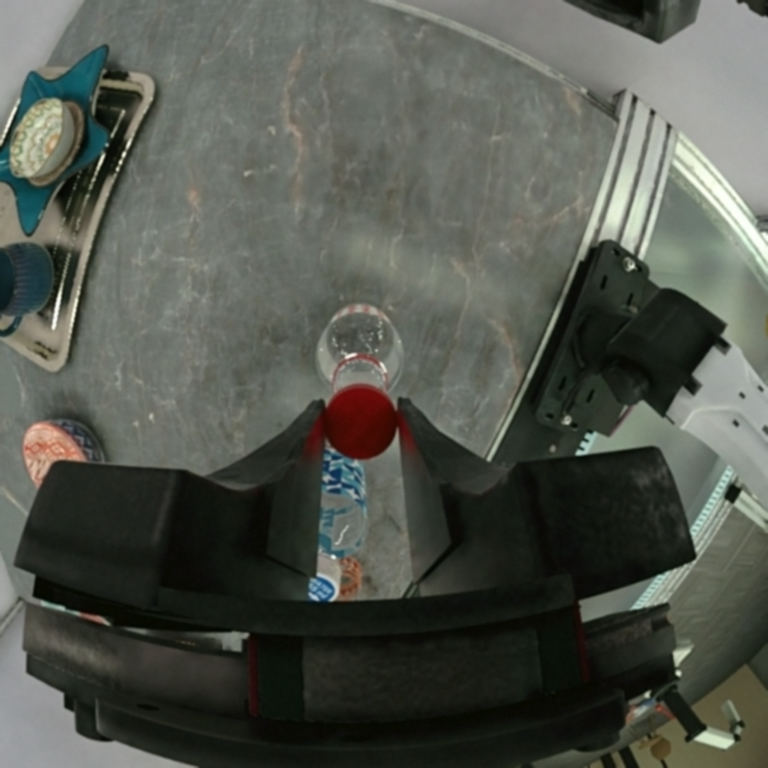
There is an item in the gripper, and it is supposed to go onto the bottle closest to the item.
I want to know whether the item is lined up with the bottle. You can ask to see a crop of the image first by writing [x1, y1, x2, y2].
[310, 330, 440, 460]
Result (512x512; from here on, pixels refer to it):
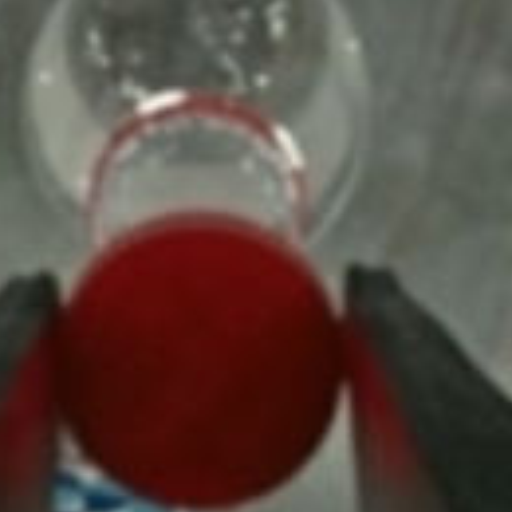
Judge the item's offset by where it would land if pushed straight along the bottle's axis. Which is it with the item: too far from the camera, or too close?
Too far from the camera, 1.6 mm.
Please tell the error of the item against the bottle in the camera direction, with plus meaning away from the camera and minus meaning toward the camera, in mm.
+1.6 mm
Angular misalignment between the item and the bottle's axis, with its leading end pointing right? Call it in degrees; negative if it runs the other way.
0
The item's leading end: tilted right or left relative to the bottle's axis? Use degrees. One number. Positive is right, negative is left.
0
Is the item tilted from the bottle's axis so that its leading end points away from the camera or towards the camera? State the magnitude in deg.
Away, 10 degrees
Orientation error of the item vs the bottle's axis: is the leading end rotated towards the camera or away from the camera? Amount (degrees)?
Away, 10 degrees
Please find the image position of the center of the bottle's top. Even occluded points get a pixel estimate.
(196, 235)
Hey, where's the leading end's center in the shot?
(199, 351)
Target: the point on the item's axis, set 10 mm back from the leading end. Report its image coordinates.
(199, 373)
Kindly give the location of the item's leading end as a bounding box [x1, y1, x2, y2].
[57, 210, 340, 486]
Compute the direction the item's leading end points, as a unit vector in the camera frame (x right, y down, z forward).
[-0.06, -0.12, 0.99]
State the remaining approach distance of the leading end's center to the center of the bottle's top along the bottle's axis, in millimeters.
33.9 mm
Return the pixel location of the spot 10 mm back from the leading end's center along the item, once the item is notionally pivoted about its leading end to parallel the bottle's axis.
(199, 390)
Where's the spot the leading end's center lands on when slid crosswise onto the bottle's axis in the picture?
(197, 336)
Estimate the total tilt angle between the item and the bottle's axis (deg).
10 degrees
